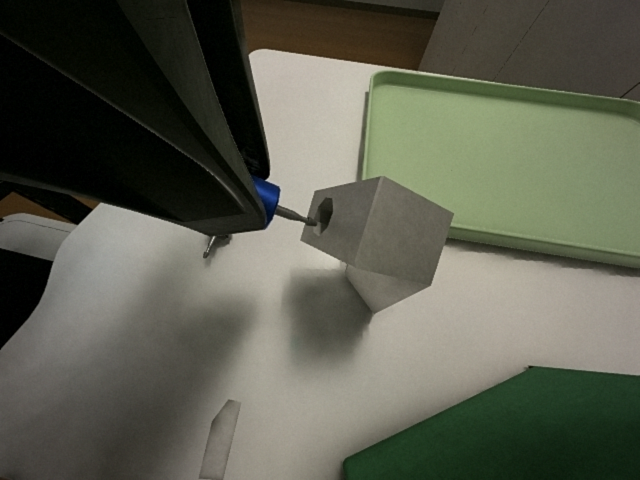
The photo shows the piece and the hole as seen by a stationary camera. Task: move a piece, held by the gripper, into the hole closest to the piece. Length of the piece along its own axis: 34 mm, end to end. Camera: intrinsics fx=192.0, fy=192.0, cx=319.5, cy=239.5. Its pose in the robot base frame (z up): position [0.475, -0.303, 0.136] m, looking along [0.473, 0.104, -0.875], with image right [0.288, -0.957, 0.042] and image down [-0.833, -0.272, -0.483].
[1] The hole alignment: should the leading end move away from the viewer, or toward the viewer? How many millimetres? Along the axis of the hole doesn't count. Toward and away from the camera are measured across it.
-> 1.0 mm toward
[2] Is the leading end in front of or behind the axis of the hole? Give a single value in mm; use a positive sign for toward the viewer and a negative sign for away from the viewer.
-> -1.0
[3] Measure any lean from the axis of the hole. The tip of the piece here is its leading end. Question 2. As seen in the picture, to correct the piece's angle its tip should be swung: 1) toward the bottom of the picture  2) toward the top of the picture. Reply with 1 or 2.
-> 2
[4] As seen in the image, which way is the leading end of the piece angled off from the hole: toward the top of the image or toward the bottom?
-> bottom
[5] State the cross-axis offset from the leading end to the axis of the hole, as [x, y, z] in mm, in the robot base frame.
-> [2.8, -0.7, 2.9]
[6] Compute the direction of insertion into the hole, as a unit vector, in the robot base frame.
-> [0.25, -0.85, -0.46]
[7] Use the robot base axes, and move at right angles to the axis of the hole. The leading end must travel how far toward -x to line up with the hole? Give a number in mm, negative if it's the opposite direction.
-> -2.8
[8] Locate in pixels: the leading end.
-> (316, 224)
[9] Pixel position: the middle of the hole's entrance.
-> (322, 216)
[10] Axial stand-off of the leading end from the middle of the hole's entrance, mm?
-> 0.9 mm
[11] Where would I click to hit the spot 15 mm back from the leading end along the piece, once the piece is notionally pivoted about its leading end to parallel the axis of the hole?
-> (283, 213)
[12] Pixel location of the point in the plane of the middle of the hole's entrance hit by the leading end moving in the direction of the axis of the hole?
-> (318, 225)
